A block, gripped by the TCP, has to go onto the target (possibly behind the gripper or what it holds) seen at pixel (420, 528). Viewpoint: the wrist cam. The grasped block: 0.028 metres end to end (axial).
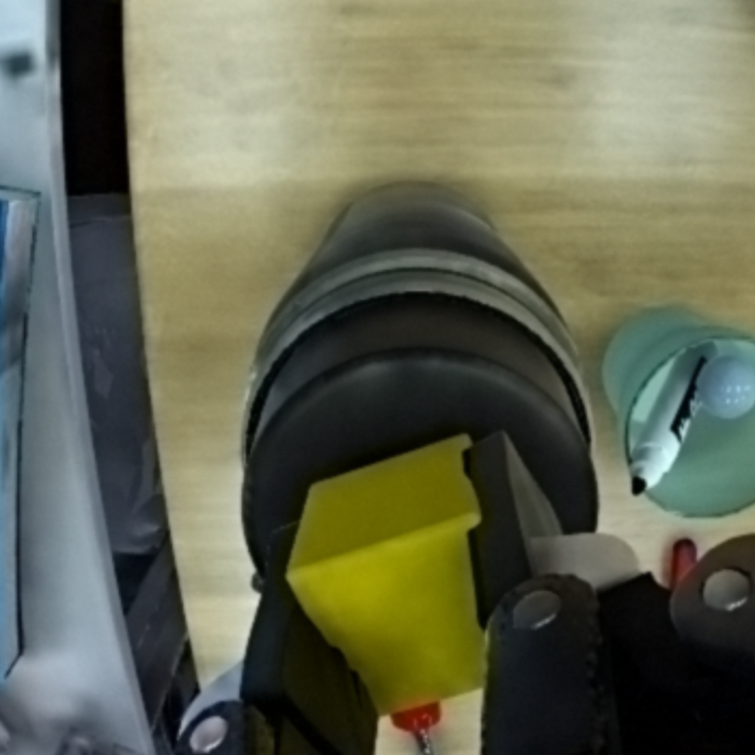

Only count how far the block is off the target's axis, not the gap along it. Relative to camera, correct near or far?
Far
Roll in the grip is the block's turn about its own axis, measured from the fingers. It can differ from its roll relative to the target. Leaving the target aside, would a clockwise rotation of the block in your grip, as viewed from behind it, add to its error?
Yes
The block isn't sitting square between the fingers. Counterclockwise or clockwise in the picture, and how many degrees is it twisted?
Clockwise, 6°
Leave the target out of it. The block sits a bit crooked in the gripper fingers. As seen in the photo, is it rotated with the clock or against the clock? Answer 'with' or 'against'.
with
